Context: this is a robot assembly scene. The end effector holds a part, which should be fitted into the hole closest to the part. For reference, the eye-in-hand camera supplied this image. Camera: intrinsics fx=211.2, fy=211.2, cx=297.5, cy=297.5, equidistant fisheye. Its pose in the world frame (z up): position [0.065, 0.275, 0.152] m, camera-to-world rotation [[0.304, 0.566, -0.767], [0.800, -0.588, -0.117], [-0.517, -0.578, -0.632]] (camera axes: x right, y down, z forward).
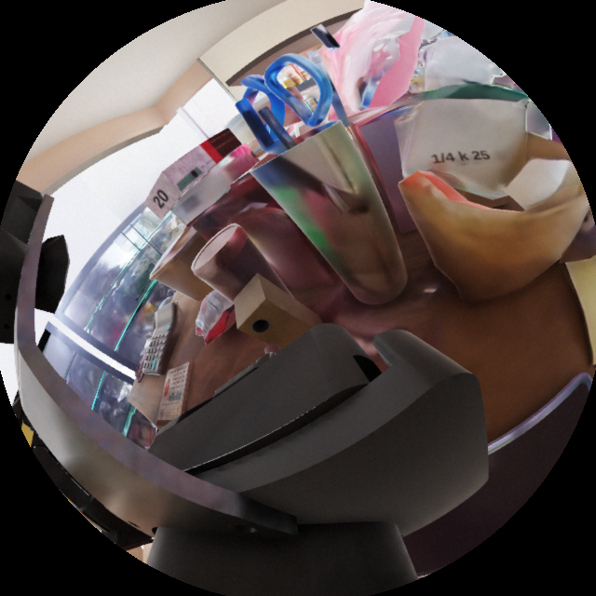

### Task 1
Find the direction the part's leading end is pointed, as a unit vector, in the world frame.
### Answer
[-0.99, -0.06, 0.12]
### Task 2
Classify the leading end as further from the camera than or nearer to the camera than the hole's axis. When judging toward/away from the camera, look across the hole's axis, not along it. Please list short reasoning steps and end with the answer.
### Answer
Leading end at (271, 348), hole at (260, 326)
Gap along the axis ≈ 15.0 mm
Pushed straight in, it lands at (266, 332)
Its miss has a component of 7.5 px further from the camera
Scale that way ≈ 1.04 px/mm
Offset = 7.5 / 1.04 = 7.2 mm
Answer: further
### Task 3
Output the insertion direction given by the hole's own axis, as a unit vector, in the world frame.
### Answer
[-1.00, 0.00, 0.00]
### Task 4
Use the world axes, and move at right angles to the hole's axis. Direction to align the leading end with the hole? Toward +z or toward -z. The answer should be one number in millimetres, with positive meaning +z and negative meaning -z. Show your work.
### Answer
Move to the right ≈ -2.9 mm, along [0.00, 0.88, -0.47]
Move further from the camera ≈ -7.3 mm, along [0.00, -0.47, -0.88]
z: -2.9 × -0.47 + -7.3 × -0.88 = 7.8 mm
Answer: 7.8
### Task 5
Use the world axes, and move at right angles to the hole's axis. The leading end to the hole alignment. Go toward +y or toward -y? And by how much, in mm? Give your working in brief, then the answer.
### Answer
Move to the right ≈ -2.9 mm, along [0.00, 0.88, -0.47]
Move further from the camera ≈ -7.3 mm, along [0.00, -0.47, -0.88]
y: -2.9 × 0.88 + -7.3 × -0.47 = 0.9 mm
Answer: +y, 0.9 mm
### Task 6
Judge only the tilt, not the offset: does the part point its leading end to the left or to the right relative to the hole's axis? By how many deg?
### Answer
left, 6°
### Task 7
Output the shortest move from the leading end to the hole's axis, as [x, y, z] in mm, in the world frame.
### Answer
[0.0, 0.9, 7.8]
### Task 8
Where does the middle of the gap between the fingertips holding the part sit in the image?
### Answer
(280, 367)
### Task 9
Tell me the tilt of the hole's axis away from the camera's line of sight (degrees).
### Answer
43°
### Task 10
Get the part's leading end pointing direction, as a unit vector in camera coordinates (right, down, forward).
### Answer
[-0.41, -0.59, 0.69]
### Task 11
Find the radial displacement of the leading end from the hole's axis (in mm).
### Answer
7.8 mm
